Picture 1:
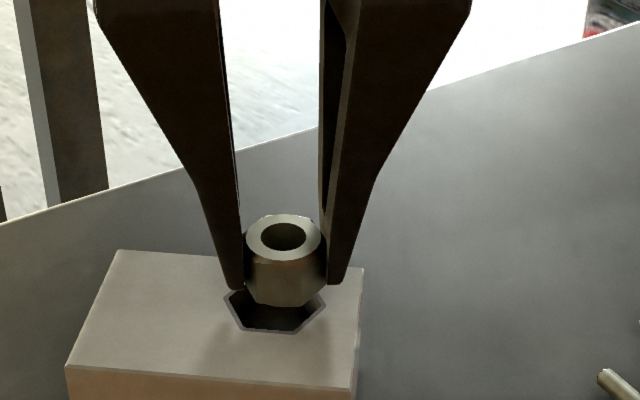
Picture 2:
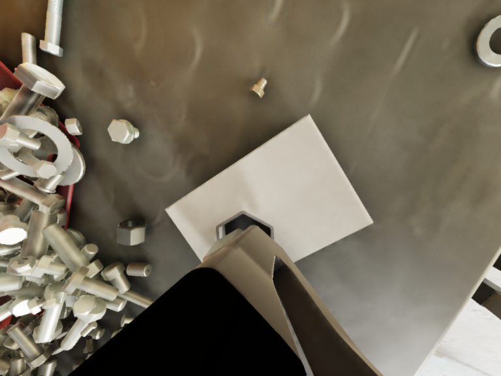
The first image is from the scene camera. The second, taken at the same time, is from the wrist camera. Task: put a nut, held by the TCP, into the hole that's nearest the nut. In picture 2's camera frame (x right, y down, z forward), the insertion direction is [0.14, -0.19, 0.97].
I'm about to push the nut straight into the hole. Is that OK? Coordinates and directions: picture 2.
Not yet. Shift the nut 3 mm toward the viewer. Then guide it straight in.
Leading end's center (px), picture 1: (284,282)
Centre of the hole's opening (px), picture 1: (274,301)
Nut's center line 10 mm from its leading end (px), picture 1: (283,248)
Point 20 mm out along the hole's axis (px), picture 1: (273,231)
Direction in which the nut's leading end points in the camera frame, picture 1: [-0.01, 0.81, 0.58]
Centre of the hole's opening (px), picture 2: (245,242)
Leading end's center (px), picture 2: (240,254)
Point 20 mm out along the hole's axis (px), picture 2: (233,275)
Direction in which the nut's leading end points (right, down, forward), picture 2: [0.15, -0.17, 0.98]
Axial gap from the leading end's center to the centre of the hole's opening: 5 mm
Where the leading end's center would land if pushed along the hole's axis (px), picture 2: (243,248)
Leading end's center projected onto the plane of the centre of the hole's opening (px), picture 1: (284,298)
